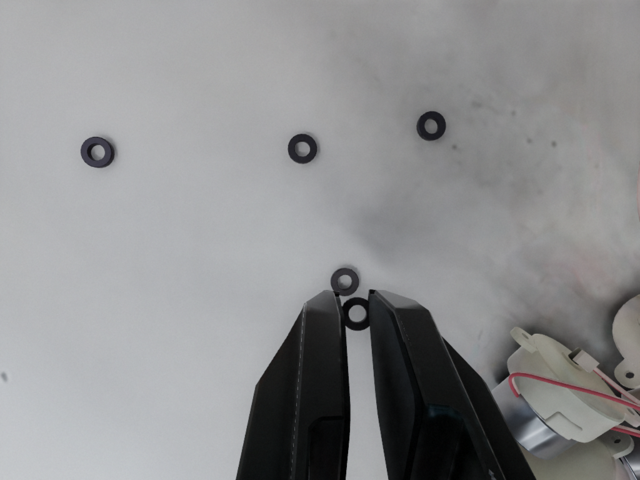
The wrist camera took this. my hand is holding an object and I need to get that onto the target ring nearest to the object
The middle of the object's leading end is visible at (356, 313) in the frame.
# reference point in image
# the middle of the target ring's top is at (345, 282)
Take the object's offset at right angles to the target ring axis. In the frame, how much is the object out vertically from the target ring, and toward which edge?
6 mm, toward the bottom edge
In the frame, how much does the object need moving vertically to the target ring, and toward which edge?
6 mm, toward the top edge
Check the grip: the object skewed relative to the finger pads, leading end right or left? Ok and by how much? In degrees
Can't tell exactly from this view: somewhere between 9 deg left and 23 deg right. A closer look or another angle would help.
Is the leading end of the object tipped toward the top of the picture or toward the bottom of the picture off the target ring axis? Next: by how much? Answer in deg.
Can't tell exactly from this view: somewhere between 4 deg up and 32 deg down. I'd look again from closer, or from another side.
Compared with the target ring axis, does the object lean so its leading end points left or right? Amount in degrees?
Can't tell exactly from this view: somewhere between 19 deg left and 17 deg right. I'd look again from closer, or from another side.
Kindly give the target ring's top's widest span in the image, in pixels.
29 px
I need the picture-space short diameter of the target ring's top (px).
28 px
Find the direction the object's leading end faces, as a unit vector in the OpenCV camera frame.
[0.01, 0.05, 1.00]
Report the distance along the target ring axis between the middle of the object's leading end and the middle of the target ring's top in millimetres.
Can't tell exactly from nearly end-on: about 13 to 27 mm. A look from the side would settle it.
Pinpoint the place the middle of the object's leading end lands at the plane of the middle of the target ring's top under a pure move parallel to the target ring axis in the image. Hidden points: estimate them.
(347, 299)
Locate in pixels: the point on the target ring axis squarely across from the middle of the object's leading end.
(353, 293)
